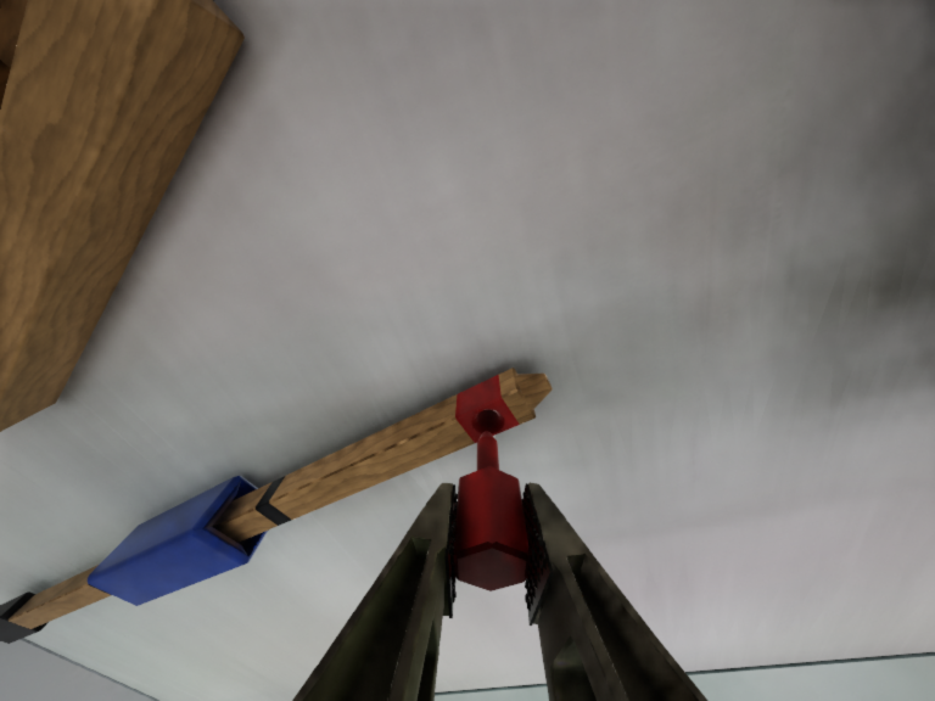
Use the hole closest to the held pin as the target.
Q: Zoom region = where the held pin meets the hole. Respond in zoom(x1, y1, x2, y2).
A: zoom(410, 340, 580, 510)
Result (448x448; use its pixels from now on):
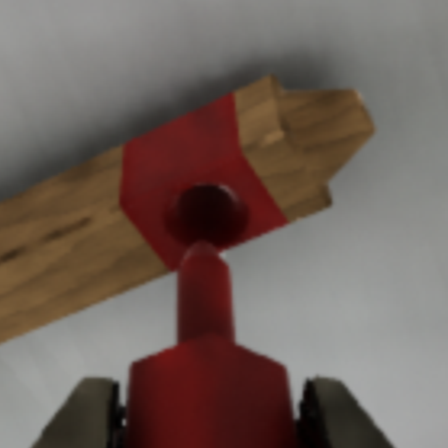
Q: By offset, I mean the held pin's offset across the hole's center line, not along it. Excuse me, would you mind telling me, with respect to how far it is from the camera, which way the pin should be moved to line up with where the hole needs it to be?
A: Farther from the camera
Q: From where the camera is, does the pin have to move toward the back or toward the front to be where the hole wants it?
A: back
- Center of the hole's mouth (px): [205, 216]
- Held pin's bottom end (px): [202, 248]
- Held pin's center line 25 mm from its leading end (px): [208, 412]
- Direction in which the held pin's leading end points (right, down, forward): [0.03, -0.46, 0.89]
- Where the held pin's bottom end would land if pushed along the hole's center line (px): [200, 200]
